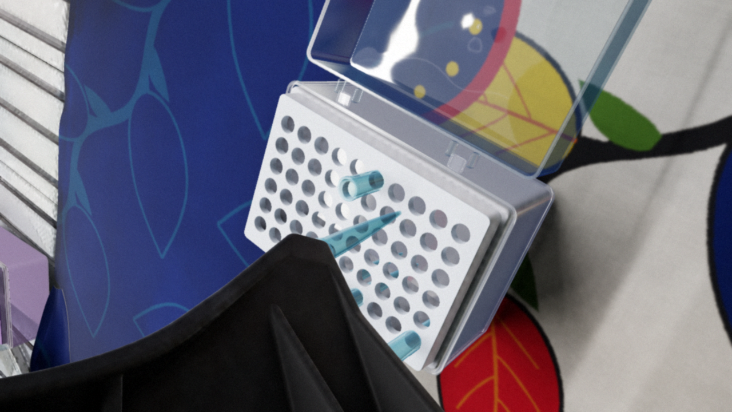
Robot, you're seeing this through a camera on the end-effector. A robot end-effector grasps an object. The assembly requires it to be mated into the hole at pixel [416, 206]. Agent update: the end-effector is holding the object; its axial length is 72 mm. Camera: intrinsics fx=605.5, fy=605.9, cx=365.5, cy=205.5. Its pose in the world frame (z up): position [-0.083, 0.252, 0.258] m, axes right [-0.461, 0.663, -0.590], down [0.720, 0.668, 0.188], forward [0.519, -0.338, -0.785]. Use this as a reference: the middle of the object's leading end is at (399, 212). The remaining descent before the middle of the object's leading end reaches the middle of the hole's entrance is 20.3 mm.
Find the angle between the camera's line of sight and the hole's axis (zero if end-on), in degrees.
33.7°
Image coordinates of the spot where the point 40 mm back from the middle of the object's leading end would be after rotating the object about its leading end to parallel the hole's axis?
(328, 238)
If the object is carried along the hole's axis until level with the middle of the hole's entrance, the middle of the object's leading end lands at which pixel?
(428, 202)
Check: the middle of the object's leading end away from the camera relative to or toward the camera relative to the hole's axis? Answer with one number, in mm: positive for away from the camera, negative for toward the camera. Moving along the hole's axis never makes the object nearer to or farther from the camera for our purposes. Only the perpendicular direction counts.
-6
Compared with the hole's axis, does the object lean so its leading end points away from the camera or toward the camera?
Away
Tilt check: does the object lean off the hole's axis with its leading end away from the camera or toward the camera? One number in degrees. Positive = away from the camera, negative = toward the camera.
6.6
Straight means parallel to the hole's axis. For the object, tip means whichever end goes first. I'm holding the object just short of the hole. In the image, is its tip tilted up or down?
Up
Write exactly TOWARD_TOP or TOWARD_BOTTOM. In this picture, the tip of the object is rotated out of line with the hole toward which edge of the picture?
TOWARD_TOP
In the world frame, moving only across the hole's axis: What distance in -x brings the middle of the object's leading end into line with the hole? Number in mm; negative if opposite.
-5
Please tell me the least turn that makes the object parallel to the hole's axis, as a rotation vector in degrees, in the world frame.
[6, 4, 0]
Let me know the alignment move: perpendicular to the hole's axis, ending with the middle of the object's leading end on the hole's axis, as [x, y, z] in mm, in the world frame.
[4.9, -2.9, 0.0]
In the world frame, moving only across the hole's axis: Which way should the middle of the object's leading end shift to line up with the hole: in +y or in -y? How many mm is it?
-y, 3 mm
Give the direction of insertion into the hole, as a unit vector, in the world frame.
[0.00, 0.00, -1.00]
